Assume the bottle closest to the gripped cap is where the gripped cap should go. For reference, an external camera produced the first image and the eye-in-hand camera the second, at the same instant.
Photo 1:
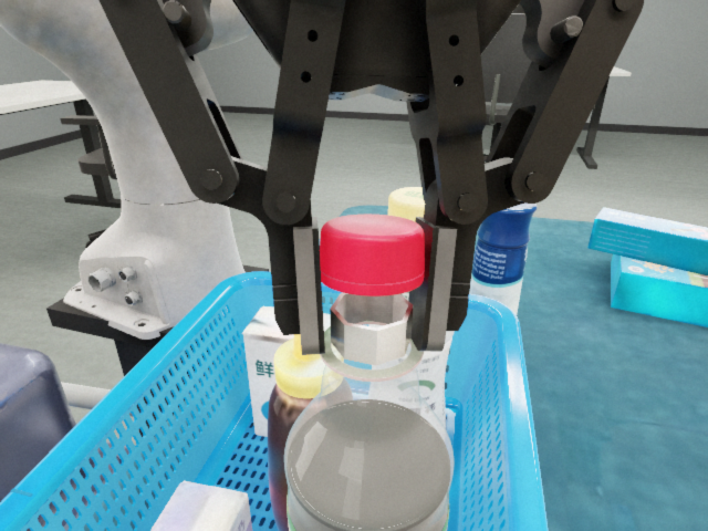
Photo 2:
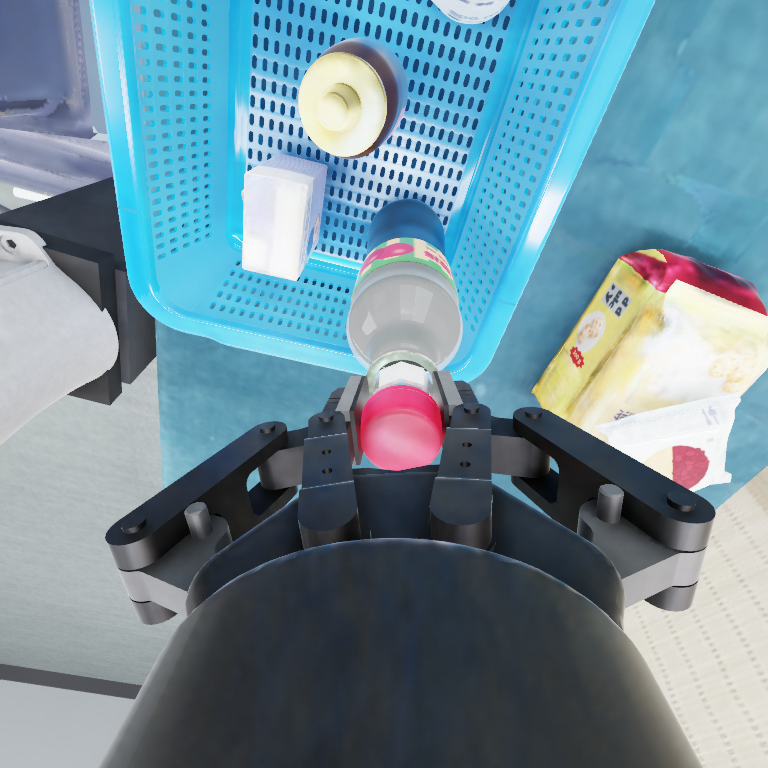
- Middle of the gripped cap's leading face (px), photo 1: x=370, y=276
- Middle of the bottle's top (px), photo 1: x=372, y=306
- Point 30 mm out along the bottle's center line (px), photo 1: x=374, y=213
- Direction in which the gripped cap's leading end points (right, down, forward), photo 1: [-0.02, 0.95, 0.32]
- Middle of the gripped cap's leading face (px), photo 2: x=401, y=419
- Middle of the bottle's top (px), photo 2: x=402, y=403
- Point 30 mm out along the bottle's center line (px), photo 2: x=401, y=456
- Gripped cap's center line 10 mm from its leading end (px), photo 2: x=401, y=434
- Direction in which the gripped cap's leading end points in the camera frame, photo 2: [0.03, -0.46, 0.89]
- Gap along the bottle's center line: 10 mm
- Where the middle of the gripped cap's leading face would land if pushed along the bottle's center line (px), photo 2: x=401, y=403
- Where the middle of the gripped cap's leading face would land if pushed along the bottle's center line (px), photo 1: x=370, y=306

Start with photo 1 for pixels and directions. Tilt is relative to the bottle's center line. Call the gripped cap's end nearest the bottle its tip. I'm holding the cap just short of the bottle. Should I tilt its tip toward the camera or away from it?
Away from the camera.

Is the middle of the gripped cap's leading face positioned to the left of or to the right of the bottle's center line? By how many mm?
1 mm left

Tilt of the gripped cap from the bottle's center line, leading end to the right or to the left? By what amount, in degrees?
0 degrees
